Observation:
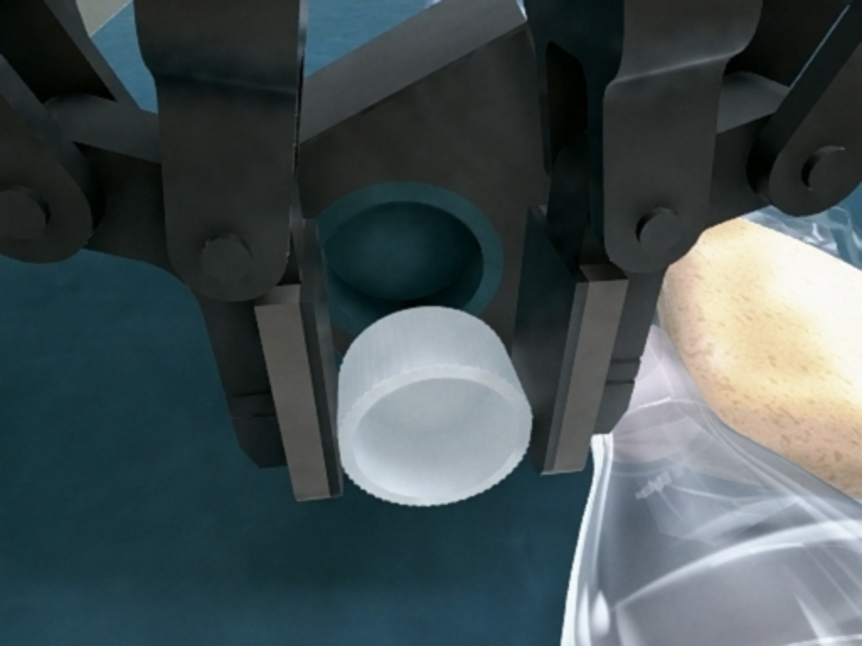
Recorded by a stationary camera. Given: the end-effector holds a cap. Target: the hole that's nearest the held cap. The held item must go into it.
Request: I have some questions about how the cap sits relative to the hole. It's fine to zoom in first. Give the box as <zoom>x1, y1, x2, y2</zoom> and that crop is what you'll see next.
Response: <zoom>210, 80, 700, 570</zoom>
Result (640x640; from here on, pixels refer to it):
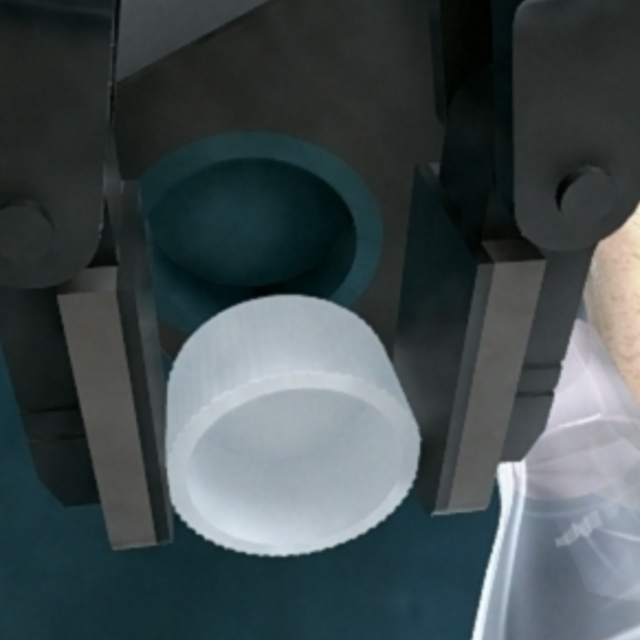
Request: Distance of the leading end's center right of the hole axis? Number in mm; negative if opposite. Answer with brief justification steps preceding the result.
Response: Leading end at [278, 381], hole at [250, 250]
Gap along the axis ≈ 23.7 mm
Pushed straight in, it lands at [270, 271]
Its miss has a component of 18.5 px right
Scale that way ≈ 6.29 px/mm
Offset = 18.5 / 6.29 = 2.9 mm
So: 2.9
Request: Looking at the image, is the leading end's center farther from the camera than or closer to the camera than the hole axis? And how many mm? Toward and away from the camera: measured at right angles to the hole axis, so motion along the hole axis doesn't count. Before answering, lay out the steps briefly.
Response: Leading end at [278, 381], hole at [250, 250]
Gap along the axis ≈ 23.7 mm
Pushed straight in, it lands at [270, 271]
Its miss has a component of 22.6 px farther from the camera
Scale that way ≈ 4.86 px/mm
Offset = 22.6 / 4.86 = 4.7 mm
So: 4.7 mm farther
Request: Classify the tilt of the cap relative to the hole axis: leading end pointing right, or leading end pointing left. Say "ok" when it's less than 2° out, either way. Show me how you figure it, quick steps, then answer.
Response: Leading end at [278, 381]
10 mm back along its center line: [287, 430]
If it were straight, that would be at [283, 438]
The difference has a component of 5.2 px right
At about 7.71 px/mm, that's 5.2 / 7.71 = 0.7 mm
Its tail end leans asin(0.7 / 10) = 4° that way, so its leading end points left
So: left
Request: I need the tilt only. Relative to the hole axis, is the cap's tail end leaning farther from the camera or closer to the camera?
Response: closer
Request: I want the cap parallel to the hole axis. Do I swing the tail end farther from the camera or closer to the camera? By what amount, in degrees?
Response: 9° farther
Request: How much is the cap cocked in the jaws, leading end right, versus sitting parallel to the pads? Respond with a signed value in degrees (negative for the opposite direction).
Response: 0
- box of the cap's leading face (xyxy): [168, 289, 385, 459]
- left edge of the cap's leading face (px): [169, 393]
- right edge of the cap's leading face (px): [385, 369]
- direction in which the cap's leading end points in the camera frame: [-0.13, -0.57, 0.81]
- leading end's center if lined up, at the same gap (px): [255, 359]
